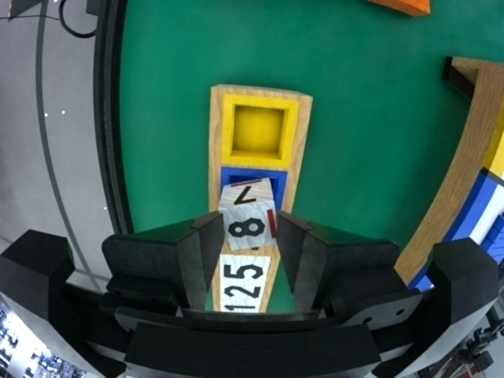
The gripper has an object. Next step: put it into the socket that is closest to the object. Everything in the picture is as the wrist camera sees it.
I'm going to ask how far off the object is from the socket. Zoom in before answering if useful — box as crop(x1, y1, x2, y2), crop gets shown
crop(200, 130, 300, 230)
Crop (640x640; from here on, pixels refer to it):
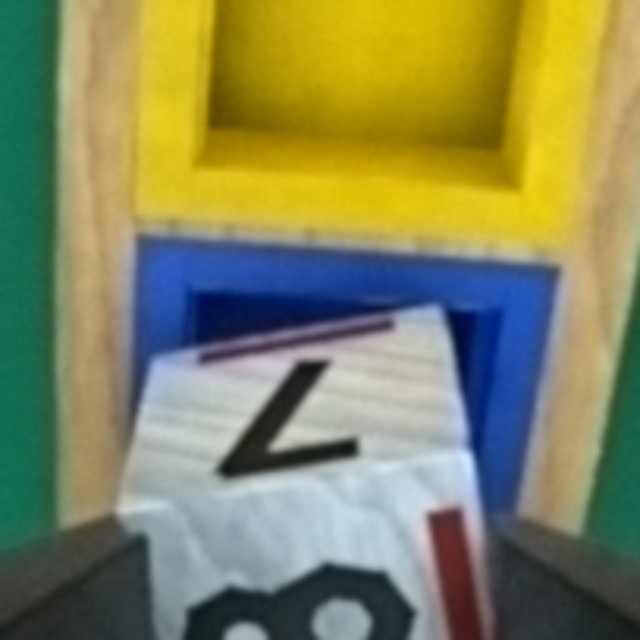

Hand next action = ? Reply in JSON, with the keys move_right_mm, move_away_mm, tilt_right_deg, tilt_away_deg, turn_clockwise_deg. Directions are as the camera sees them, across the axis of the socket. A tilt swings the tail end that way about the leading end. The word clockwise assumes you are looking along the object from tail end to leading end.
{"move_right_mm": 0.8, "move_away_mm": 0.2, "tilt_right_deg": 1, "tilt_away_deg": 3, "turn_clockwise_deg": 16}

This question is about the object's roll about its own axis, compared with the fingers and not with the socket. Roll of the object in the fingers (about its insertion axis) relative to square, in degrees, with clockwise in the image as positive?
-12°

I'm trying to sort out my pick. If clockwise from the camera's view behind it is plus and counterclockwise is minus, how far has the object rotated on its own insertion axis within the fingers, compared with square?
-12°

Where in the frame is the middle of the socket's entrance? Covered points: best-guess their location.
[331, 434]

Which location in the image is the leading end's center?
[324, 456]

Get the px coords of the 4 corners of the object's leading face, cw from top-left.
[152, 355], [442, 302], [484, 549], [219, 593]

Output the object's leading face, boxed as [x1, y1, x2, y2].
[152, 302, 484, 593]

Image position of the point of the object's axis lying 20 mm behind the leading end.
[324, 563]

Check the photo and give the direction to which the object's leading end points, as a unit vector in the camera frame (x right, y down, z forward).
[-0.01, -0.45, 0.89]

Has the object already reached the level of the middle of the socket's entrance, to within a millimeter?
No

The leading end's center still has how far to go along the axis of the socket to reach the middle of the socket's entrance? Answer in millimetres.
4.8 mm

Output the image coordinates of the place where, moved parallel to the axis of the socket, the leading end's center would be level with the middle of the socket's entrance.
[323, 432]

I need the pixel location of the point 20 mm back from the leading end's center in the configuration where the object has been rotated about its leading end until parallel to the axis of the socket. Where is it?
[329, 570]
